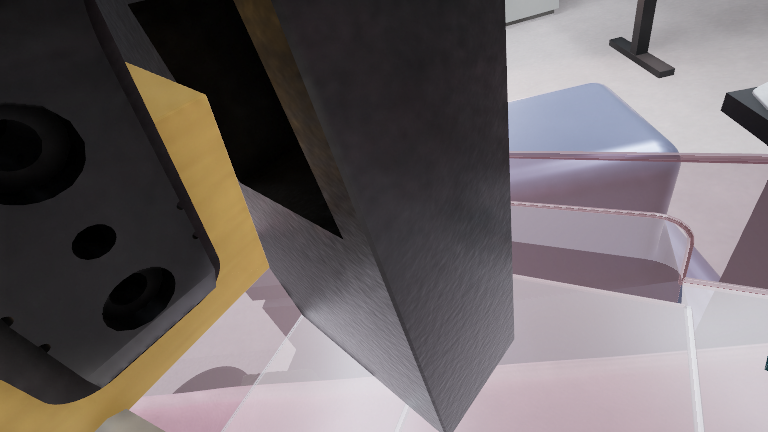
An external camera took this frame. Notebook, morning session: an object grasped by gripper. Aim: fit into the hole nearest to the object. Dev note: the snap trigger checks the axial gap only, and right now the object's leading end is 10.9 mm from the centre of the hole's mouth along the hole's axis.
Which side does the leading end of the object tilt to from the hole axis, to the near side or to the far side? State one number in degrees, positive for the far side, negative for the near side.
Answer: 12
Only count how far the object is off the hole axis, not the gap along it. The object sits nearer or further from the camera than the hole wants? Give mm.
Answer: Further, 7.4 mm.
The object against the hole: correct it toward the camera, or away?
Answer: toward the camera
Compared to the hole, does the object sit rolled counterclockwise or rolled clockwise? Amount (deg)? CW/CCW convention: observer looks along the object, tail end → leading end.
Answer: Clockwise, 17°
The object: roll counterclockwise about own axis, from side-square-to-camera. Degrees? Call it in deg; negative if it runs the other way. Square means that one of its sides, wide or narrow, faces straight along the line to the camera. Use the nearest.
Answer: -36
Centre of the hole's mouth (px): (235, 122)
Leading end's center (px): (169, 161)
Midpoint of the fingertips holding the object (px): (44, 237)
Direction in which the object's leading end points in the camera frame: [0.51, -0.63, 0.59]
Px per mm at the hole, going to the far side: 1.8
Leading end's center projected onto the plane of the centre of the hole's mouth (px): (224, 128)
